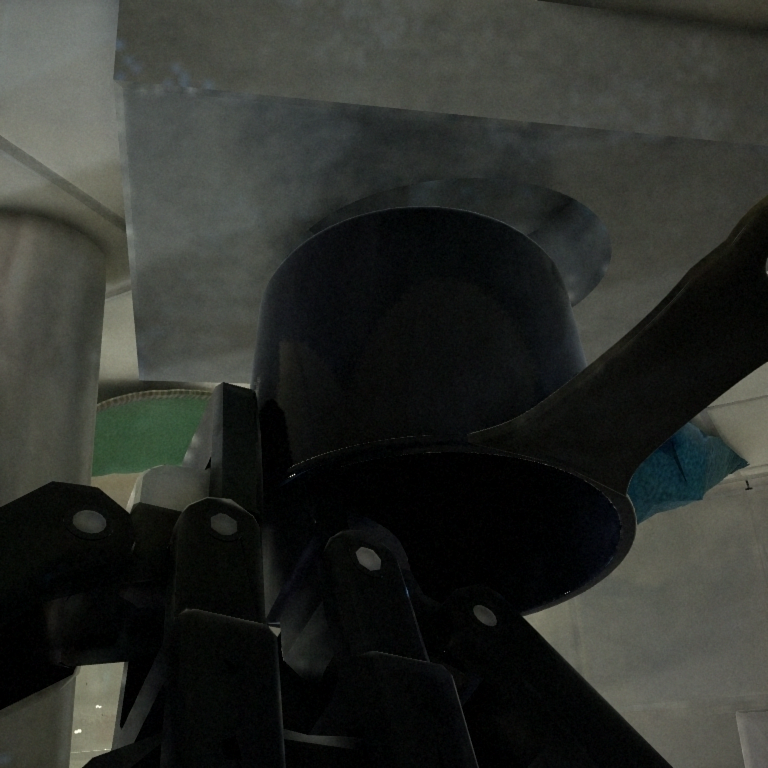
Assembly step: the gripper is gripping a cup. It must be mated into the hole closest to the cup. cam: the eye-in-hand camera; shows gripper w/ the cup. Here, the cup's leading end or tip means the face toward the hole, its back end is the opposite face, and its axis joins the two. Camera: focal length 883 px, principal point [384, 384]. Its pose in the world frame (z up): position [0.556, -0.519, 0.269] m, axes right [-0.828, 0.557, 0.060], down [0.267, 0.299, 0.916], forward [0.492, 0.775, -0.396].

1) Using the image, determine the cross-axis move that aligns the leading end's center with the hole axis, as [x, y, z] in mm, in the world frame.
[-5.5, 7.5, 0.0]

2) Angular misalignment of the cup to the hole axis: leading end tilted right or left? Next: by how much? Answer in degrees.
0 deg

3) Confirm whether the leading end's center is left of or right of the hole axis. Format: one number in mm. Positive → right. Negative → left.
-8.5

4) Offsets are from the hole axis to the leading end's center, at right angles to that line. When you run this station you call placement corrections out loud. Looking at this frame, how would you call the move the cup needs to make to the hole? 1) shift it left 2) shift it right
2

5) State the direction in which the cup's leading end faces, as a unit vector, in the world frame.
[0.11, 0.21, -0.97]

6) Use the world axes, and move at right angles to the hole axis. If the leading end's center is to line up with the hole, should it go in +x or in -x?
-x

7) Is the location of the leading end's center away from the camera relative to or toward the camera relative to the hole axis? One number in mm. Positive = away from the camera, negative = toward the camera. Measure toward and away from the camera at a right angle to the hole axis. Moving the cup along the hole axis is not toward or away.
-4.0

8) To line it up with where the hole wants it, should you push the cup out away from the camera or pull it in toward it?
Push out

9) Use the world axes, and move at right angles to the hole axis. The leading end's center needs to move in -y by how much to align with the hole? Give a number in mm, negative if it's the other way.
-7.5

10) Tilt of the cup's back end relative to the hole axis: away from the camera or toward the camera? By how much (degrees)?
toward, 14 deg
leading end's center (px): [412, 314]
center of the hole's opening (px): [445, 277]
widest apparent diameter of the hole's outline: 330 px
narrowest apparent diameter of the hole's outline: 167 px
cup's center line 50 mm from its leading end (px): [426, 504]
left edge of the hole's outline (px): [284, 293]
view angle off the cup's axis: 48 deg
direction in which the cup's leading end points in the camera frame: [-0.03, -0.80, 0.60]
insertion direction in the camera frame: [-0.06, -0.92, 0.40]
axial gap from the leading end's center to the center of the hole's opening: 11.0 mm
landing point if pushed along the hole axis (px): [409, 273]
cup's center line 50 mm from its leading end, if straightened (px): [430, 525]
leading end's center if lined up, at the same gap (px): [449, 318]
